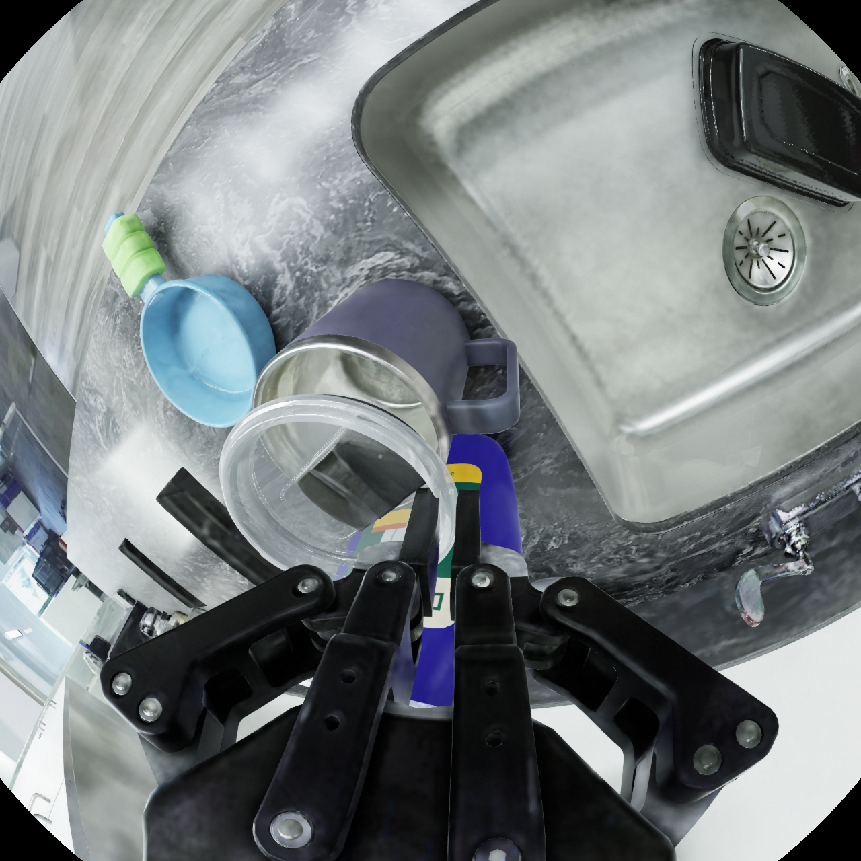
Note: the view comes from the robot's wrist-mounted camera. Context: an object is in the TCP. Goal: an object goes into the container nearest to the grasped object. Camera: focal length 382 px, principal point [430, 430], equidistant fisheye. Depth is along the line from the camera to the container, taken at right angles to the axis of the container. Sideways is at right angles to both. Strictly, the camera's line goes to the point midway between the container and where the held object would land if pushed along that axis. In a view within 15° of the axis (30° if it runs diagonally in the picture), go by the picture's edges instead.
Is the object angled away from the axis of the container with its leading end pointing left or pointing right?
Left
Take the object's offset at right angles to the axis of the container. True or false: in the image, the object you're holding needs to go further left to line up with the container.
True
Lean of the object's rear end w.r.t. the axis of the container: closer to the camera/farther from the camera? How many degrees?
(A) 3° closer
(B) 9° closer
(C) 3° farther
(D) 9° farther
B
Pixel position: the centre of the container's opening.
[341, 441]
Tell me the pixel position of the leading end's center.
[342, 485]
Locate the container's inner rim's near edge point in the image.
[381, 367]
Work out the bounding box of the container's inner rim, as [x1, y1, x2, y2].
[257, 351, 437, 509]
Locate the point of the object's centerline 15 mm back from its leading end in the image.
[331, 512]
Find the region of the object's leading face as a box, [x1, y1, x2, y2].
[249, 391, 445, 554]
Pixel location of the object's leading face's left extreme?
[251, 437]
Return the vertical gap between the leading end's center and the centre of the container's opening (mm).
22.2 mm
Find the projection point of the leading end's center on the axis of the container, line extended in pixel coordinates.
[320, 476]
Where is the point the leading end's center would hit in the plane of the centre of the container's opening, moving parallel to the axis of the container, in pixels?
[361, 449]
